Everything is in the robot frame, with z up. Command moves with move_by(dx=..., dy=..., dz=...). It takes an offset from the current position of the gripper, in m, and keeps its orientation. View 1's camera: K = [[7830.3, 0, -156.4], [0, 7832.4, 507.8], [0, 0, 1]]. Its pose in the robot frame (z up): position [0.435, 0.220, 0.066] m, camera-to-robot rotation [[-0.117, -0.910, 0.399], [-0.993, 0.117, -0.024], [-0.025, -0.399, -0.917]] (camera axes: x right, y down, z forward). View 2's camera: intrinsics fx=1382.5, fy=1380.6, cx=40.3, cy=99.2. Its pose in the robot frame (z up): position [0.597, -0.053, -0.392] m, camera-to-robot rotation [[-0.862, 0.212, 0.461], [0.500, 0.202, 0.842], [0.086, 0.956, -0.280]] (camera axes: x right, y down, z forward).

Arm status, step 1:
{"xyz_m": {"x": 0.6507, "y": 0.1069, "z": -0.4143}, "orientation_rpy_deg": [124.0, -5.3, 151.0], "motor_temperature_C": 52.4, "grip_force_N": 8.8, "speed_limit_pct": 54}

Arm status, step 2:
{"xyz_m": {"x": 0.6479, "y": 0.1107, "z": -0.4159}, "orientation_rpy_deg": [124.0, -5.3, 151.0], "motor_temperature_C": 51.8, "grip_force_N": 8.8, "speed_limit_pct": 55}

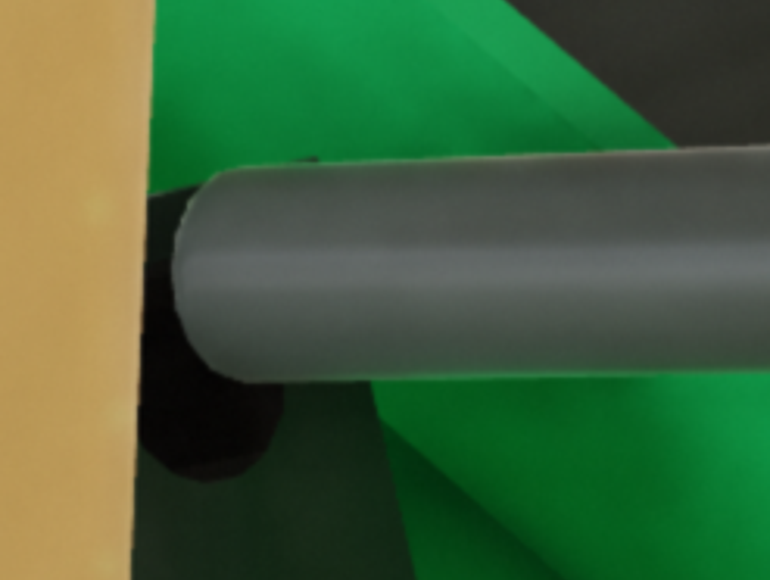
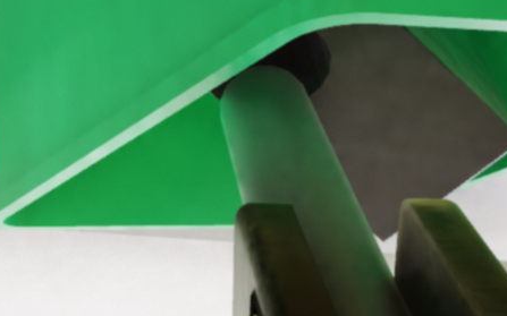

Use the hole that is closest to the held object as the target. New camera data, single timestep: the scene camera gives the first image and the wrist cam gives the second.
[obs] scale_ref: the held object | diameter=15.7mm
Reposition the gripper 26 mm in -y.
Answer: move_by(dx=0.0000, dy=-0.0260, dz=0.0000)
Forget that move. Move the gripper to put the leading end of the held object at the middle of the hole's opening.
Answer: move_by(dx=-0.0040, dy=0.0024, dz=-0.0073)
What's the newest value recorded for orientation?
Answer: [124.0, -5.3, 151.0]
